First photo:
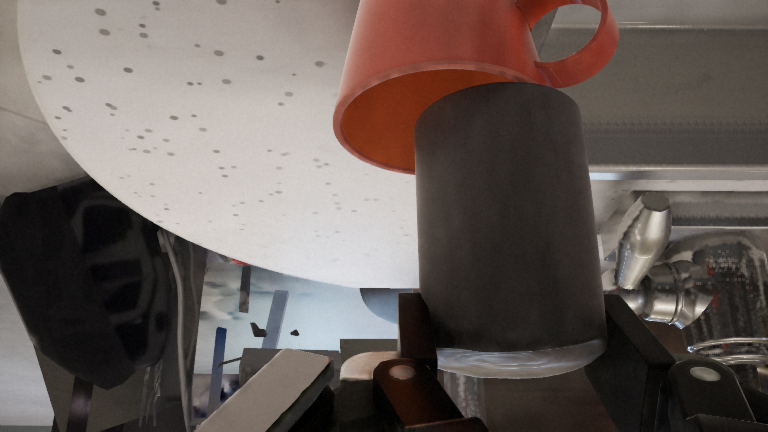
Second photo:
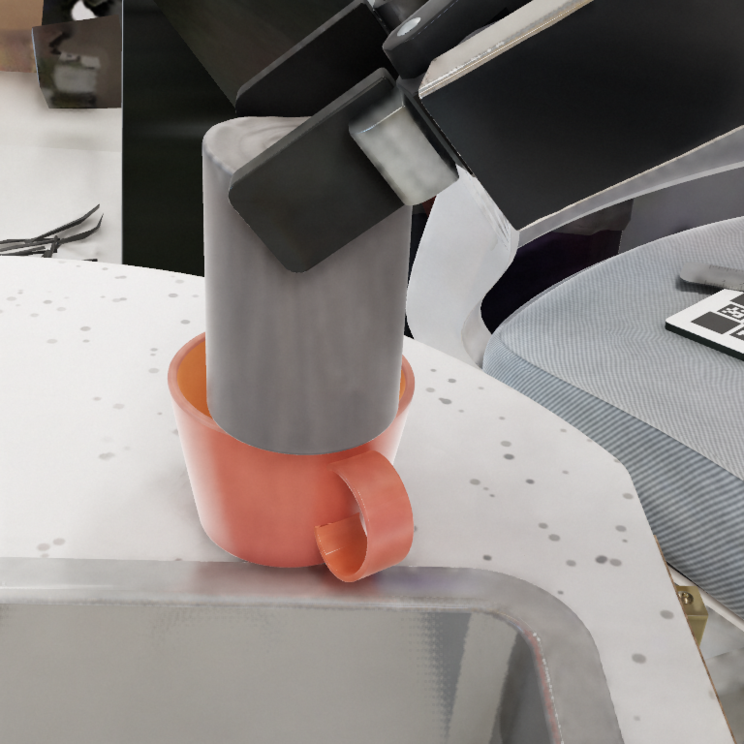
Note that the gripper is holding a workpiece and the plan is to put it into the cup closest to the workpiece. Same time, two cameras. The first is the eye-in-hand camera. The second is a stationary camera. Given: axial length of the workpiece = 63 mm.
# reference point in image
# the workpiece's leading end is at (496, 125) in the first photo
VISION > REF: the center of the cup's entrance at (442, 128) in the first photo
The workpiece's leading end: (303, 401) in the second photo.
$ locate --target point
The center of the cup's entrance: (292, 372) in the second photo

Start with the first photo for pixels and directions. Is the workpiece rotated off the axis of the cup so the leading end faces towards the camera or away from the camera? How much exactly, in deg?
Towards, 0.6 degrees
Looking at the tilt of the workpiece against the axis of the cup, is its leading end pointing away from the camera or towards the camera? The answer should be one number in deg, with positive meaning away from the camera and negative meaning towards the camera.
-0.6
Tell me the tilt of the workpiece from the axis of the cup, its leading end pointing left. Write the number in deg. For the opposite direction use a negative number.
0.6
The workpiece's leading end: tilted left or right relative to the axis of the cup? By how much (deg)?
Left, 0.6 degrees
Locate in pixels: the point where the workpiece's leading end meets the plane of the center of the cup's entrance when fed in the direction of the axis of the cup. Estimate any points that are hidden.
(496, 124)
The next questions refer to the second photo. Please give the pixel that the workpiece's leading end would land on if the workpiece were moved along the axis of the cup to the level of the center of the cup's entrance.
(303, 403)
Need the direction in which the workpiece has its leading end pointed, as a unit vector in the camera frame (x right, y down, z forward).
[-0.05, 0.85, 0.52]
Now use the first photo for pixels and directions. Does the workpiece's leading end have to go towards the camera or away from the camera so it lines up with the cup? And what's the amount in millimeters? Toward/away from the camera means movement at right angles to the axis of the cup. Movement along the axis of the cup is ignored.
Away, 0.5 mm
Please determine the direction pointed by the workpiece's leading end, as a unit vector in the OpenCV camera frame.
[-0.01, -0.93, 0.38]
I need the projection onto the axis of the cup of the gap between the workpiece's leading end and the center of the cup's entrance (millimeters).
0.5 mm
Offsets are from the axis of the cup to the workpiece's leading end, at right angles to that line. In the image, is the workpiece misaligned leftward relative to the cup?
No
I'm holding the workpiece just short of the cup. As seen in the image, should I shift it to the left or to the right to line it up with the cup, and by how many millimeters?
To the left, 14.1 mm
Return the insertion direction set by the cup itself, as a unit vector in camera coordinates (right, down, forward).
[0.00, -0.92, 0.38]
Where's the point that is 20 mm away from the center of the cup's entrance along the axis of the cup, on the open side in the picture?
(444, 197)
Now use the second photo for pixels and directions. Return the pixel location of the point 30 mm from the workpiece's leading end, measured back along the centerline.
(306, 283)
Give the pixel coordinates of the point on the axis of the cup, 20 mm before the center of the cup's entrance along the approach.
(295, 296)
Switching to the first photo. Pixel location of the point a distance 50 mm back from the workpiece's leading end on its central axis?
(511, 312)
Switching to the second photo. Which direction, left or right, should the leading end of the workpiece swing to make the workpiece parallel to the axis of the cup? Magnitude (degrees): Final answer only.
Left, 0.5 degrees
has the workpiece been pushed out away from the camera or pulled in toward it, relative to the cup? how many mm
pulled in toward the camera, 13.8 mm
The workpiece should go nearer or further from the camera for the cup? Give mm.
Further, 13.8 mm.
